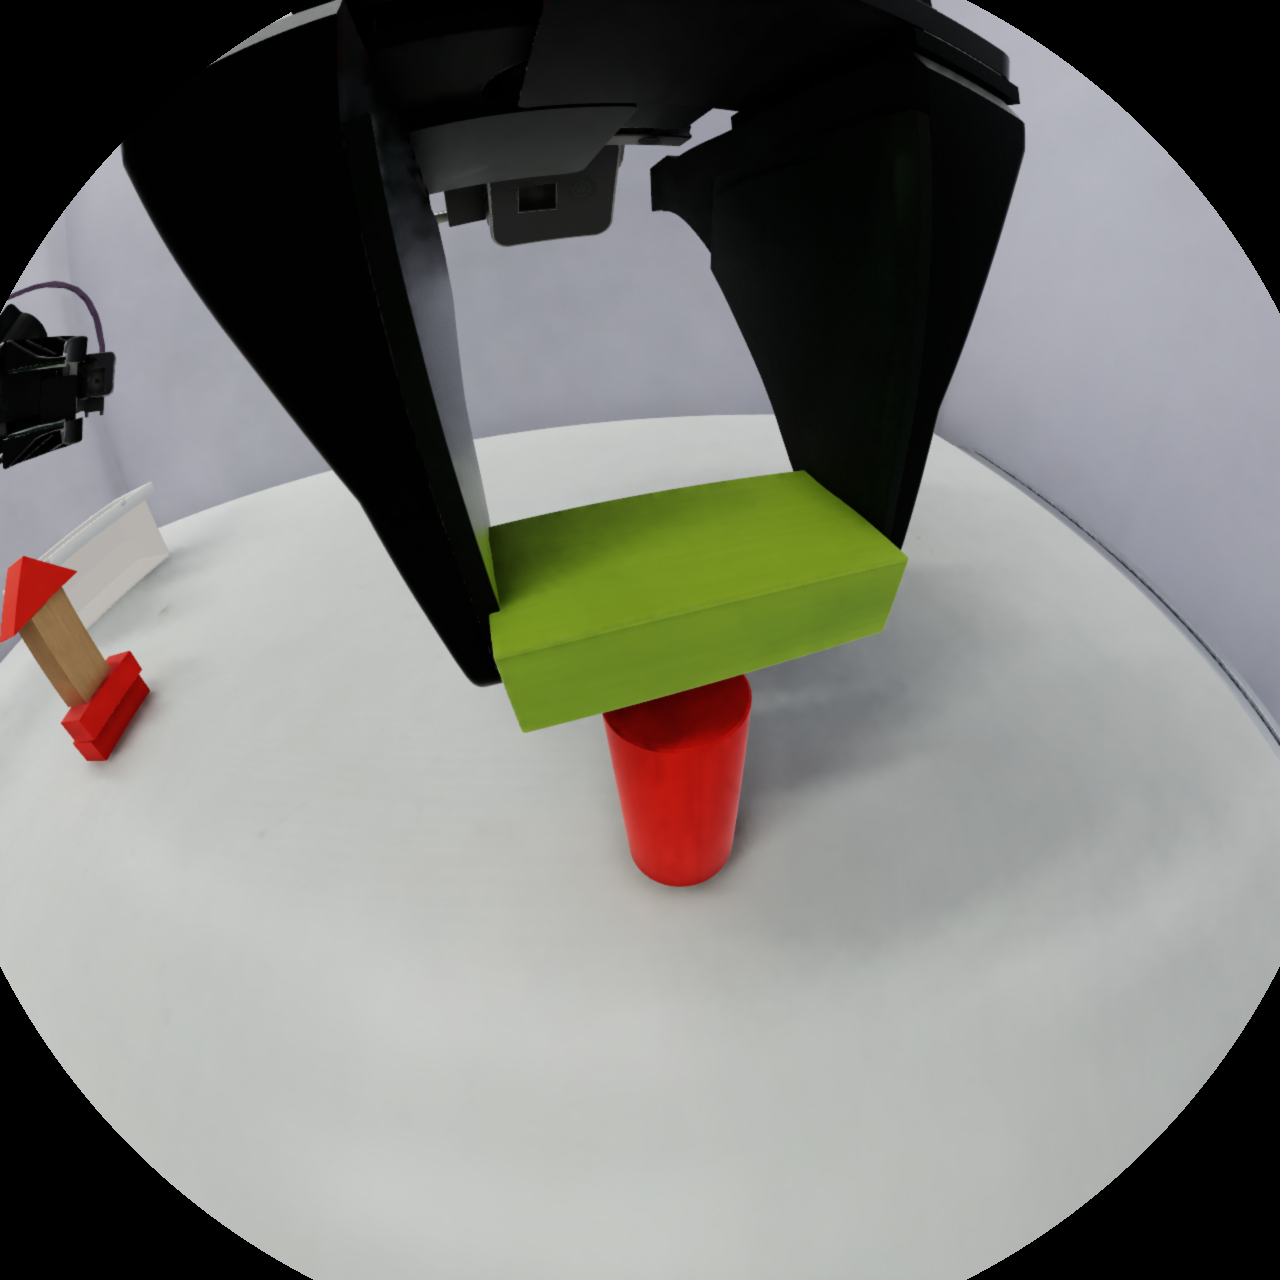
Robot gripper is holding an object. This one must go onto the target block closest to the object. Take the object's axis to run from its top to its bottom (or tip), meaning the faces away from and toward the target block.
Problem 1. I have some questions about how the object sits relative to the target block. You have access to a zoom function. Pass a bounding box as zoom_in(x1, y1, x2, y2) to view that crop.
zoom_in(440, 370, 950, 880)
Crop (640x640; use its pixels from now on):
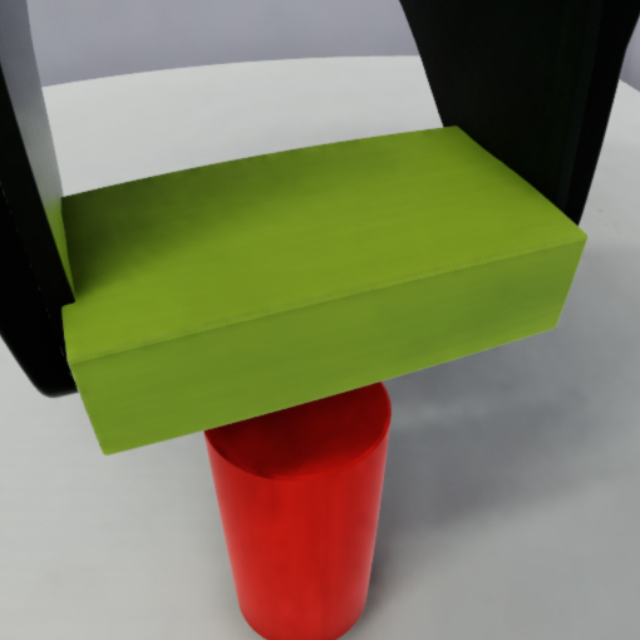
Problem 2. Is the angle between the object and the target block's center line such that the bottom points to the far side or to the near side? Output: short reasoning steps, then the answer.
If it were straight, the object would be seen about 54° from end-on
It's seen about 48° from end-on
Its top leans 54 - 48 = 6° to the near side, so its bottom points to the far side
Final answer: far side
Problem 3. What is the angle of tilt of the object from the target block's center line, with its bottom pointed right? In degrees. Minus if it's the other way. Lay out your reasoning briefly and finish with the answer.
Bottom at (311, 307)
10 mm back along its center line: (313, 233)
If it were straight, that would be at (309, 228)
The difference has a component of 3.6 px right
At about 9.89 px/mm, that's 3.6 / 9.89 = 0.4 mm
Its top leans asin(0.4 / 10) = 2° that way, so its bottom points left
Final answer: -2
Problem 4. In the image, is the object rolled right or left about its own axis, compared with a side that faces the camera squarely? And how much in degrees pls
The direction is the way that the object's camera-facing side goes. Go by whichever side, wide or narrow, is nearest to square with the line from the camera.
22° right
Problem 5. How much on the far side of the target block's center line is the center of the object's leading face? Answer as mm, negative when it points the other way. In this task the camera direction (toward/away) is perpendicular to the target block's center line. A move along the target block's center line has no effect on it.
-0.9
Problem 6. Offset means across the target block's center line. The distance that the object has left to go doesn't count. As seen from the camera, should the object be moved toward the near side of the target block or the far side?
far
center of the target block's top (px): (295, 403)
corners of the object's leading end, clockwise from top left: (76, 289), (445, 209), (556, 329), (103, 458)
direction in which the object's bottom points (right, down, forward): [0.05, 0.71, 0.70]
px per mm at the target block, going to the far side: 5.5
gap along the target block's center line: 15.8 mm
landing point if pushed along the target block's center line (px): (313, 408)
